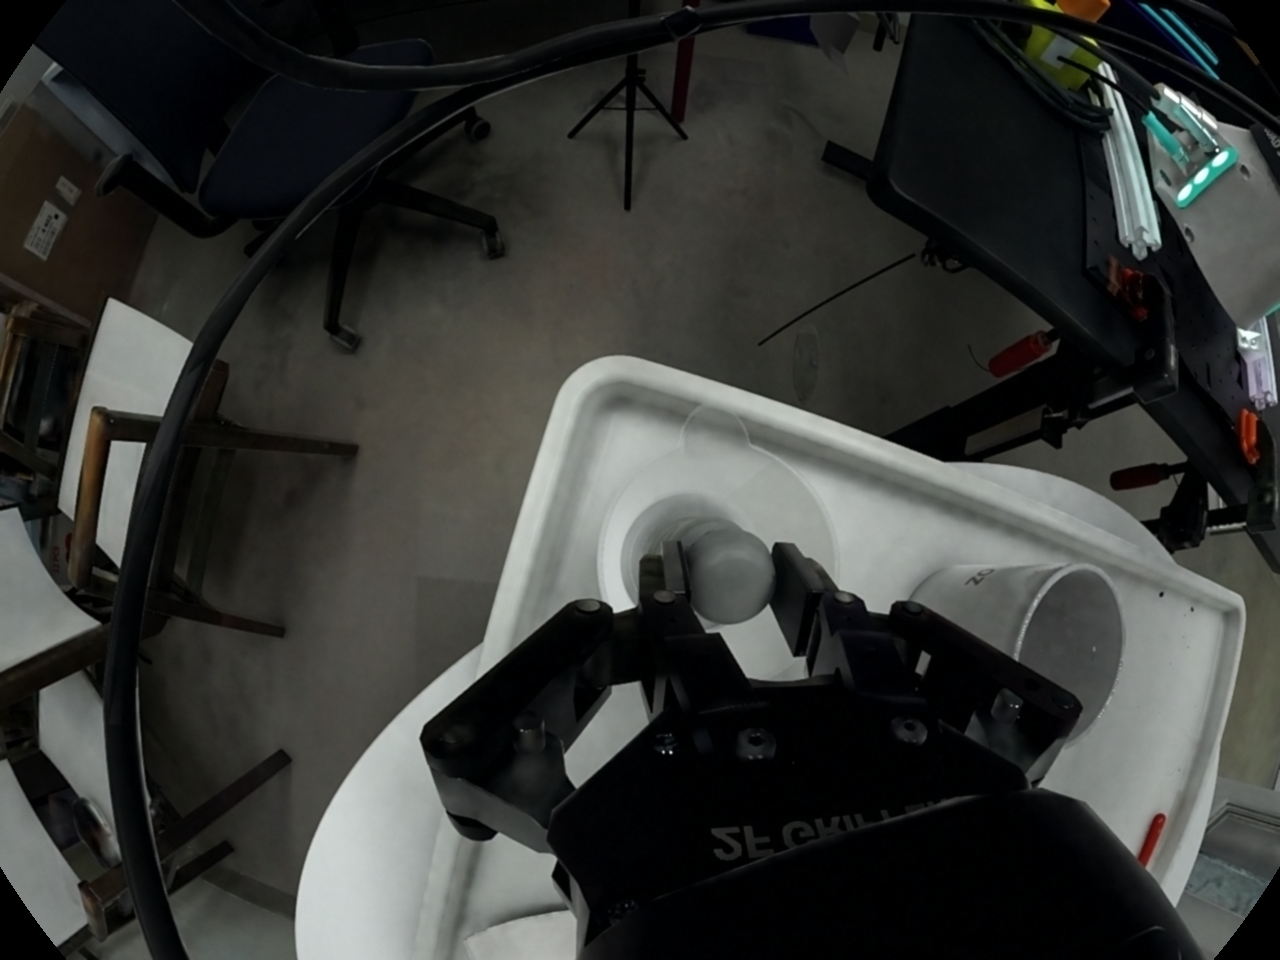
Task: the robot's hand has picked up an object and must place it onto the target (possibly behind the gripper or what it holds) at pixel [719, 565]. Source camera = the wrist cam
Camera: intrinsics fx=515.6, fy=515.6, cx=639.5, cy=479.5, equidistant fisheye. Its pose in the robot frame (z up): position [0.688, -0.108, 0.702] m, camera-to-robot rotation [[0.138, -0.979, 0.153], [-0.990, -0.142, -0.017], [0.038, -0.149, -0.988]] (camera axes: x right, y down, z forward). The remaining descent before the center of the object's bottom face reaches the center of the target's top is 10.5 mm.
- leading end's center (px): (727, 572)
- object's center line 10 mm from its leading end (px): (732, 586)
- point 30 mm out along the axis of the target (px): (739, 566)
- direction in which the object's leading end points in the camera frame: [0.00, -0.27, 0.96]
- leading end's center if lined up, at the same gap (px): (725, 565)
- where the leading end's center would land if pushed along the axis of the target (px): (720, 571)
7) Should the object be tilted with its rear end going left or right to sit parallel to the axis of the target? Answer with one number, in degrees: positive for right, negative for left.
1.8
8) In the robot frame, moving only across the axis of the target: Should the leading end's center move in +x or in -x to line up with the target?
+x
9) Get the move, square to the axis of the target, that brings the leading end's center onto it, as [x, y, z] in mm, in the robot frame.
[2.2, 0.8, 0.0]
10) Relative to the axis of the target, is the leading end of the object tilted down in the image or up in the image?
up
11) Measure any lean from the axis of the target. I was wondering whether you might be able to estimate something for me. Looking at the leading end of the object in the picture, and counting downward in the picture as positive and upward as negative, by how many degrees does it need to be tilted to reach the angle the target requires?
+24.2°
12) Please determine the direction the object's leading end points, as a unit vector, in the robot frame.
[0.41, 0.03, -0.91]
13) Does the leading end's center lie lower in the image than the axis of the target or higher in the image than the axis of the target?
lower
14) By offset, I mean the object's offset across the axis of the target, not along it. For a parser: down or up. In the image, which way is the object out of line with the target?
down
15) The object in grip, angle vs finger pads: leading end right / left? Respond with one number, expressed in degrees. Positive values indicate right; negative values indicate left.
0.0
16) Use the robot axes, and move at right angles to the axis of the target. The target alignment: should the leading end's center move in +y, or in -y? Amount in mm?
1 mm +y
